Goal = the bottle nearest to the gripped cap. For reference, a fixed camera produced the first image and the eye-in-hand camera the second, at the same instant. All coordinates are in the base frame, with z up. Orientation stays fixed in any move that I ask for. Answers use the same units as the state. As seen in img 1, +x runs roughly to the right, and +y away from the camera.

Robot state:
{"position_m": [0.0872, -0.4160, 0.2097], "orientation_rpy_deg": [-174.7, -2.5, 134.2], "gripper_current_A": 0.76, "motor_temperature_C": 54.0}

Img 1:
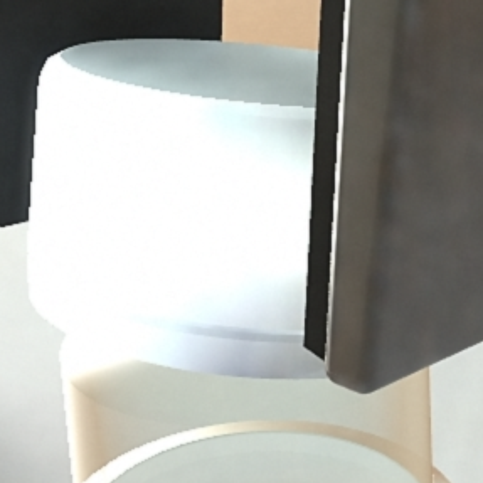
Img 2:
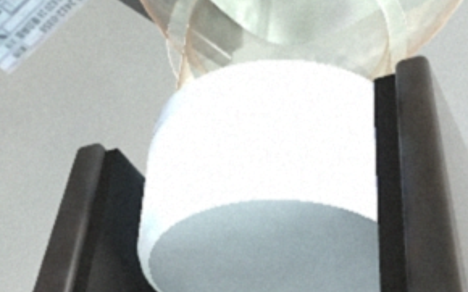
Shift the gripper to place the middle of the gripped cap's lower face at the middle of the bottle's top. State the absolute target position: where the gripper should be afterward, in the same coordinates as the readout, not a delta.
[0.0872, -0.4162, 0.2062]

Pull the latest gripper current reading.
0.76 A
